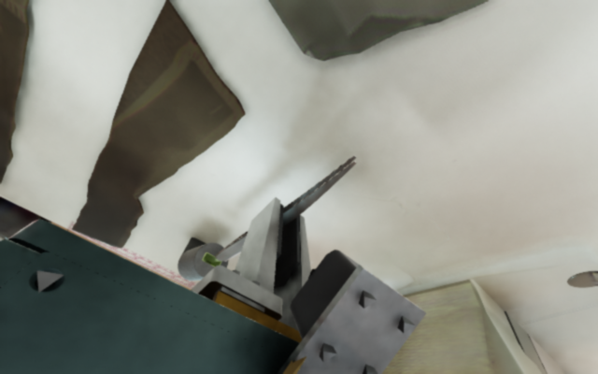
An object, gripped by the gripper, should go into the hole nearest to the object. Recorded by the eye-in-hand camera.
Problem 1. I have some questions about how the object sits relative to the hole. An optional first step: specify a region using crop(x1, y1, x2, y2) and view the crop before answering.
crop(180, 210, 280, 310)
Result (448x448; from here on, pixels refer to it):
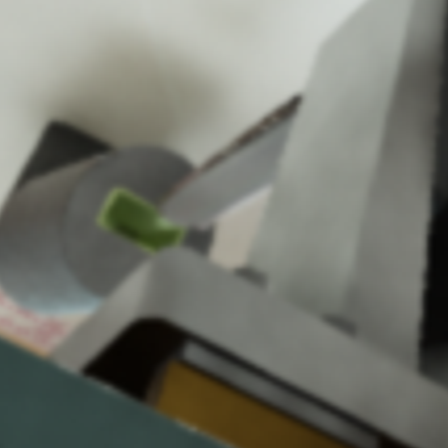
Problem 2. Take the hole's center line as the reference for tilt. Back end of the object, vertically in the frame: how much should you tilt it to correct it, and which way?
12°, down
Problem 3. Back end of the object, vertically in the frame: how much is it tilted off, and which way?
12°, up
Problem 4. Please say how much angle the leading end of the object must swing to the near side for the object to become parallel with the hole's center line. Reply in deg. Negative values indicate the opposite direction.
-5
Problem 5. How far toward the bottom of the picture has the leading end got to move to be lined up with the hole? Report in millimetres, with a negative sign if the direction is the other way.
-1
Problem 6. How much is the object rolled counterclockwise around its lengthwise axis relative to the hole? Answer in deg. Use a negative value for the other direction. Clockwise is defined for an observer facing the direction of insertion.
-1
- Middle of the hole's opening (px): (142, 224)
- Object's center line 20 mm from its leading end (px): (222, 184)
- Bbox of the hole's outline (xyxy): [100, 189, 183, 258]
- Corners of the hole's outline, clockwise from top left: (118, 189), (183, 225), (166, 258), (100, 222)
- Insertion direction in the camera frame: [-0.64, 0.29, 0.71]
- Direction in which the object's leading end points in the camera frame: [-0.65, 0.49, 0.59]
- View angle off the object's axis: 31°
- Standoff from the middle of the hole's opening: 13 mm
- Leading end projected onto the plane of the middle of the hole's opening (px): (142, 227)
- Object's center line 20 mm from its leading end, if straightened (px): (217, 211)
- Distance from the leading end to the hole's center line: 1 mm
